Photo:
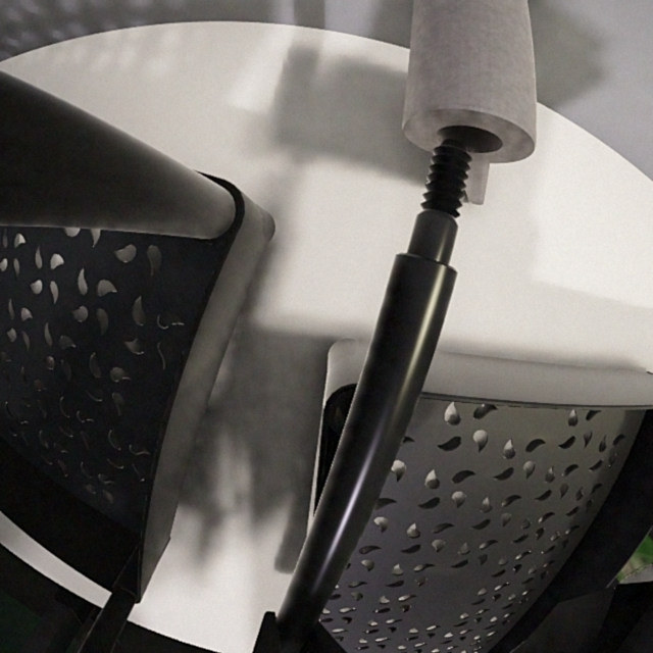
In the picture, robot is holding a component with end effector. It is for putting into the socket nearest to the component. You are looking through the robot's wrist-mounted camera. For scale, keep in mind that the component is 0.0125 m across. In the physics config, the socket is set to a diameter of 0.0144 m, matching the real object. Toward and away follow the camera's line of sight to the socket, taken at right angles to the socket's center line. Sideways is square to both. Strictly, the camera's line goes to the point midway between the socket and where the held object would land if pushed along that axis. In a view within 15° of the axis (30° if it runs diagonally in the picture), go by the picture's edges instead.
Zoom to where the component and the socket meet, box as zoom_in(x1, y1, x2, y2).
zoom_in(280, 80, 540, 340)
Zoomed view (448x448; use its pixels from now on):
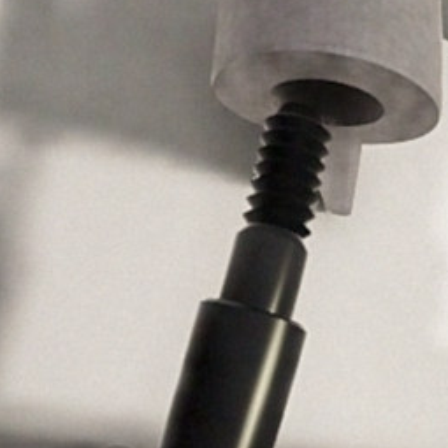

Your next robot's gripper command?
Tilt the component's rear end 5° right and 5° farther from the camera, pivoting on its leading end. Move the component 2.9 mm right and 2.5 mm farther from the camera. Then slide it straight in.
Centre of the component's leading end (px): (301, 113)
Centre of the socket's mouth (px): (326, 104)
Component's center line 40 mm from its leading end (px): (217, 442)
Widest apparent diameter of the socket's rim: 118 px
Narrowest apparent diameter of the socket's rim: 45 px
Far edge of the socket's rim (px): (323, 124)
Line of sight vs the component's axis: 64°
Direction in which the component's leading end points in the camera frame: [0.26, -0.95, -0.16]
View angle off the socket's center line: 67°
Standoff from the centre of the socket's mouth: 2.7 mm
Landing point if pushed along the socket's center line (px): (302, 92)
